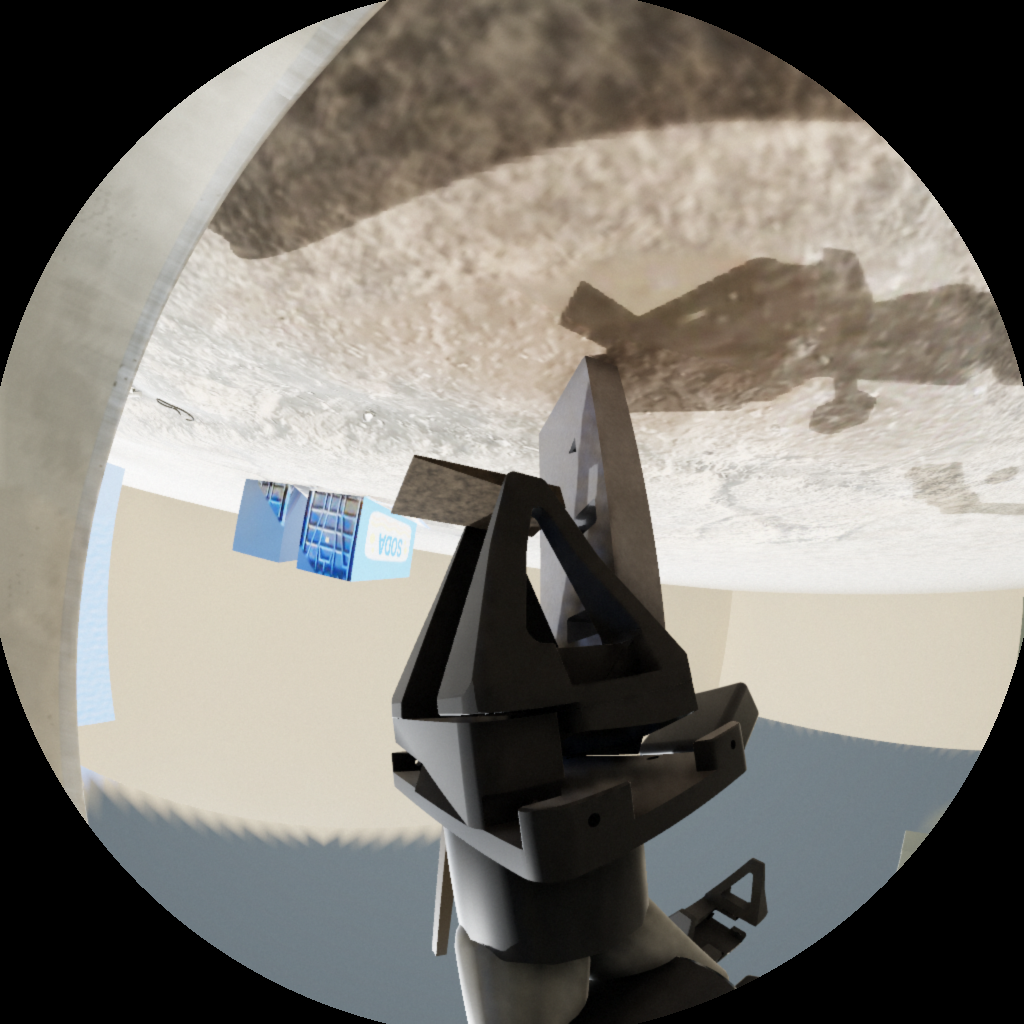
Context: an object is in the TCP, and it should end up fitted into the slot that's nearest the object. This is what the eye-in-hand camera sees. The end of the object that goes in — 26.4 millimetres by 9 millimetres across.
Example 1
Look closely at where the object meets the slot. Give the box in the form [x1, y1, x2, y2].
[370, 410, 650, 690]
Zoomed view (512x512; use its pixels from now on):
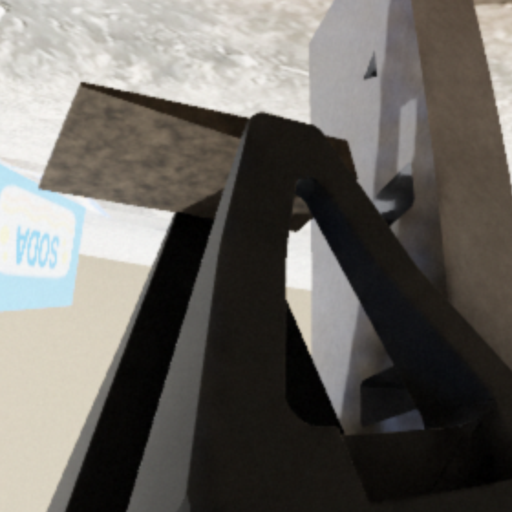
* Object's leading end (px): (322, 188)
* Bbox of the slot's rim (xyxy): [355, 159, 415, 255]
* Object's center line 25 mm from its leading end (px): (215, 169)
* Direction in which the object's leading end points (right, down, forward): [0.88, 0.15, 0.46]
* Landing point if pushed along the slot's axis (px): (383, 200)
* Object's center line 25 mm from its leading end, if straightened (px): (208, 167)

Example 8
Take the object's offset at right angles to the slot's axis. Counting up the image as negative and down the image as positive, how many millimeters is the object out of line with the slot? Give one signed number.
-2.3 mm

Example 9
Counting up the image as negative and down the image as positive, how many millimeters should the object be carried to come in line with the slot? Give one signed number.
+2.3 mm

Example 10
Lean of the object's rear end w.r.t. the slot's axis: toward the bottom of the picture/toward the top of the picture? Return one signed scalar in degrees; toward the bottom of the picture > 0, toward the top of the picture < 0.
0

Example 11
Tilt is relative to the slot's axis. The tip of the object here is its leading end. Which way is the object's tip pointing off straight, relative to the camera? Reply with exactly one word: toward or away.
away

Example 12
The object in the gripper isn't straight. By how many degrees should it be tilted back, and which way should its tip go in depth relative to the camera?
13°, tip toward the camera

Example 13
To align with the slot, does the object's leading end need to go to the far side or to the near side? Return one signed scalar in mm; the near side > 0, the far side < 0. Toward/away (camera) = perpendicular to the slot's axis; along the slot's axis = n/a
0.5
